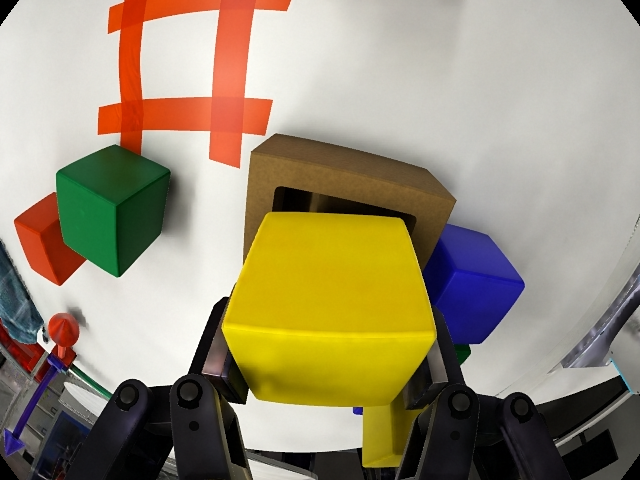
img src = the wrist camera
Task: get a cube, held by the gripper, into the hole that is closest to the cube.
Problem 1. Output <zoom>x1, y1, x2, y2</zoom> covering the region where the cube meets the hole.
<zoom>140, 140, 450, 450</zoom>
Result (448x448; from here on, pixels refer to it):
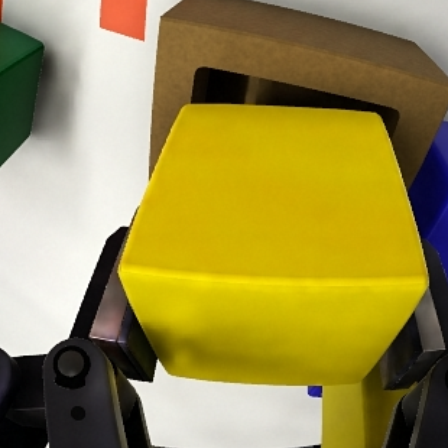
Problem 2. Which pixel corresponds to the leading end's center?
[277, 180]
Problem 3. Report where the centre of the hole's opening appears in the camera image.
[279, 172]
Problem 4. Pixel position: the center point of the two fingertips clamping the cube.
[273, 226]
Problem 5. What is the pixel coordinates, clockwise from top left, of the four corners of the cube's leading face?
[181, 99], [383, 109], [348, 238], [196, 232]
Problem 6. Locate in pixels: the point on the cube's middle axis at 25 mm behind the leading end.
[276, 251]
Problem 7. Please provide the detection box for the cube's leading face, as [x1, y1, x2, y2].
[181, 99, 383, 238]
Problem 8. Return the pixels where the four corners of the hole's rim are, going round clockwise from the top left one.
[195, 64], [404, 111], [340, 250], [178, 220]
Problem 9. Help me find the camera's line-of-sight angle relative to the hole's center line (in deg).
36.2
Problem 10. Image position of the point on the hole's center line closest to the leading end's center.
[279, 178]
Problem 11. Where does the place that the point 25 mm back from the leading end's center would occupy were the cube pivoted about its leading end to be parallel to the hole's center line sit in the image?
[274, 246]
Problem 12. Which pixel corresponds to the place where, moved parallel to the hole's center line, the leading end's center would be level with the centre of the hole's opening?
[277, 174]
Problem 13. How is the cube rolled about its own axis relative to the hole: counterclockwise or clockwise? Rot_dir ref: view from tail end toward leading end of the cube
Counterclockwise
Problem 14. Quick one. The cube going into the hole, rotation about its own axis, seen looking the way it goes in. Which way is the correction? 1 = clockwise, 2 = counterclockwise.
1
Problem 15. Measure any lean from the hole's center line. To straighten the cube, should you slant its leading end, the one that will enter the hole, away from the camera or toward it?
away
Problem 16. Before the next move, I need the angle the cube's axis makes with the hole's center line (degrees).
4.9
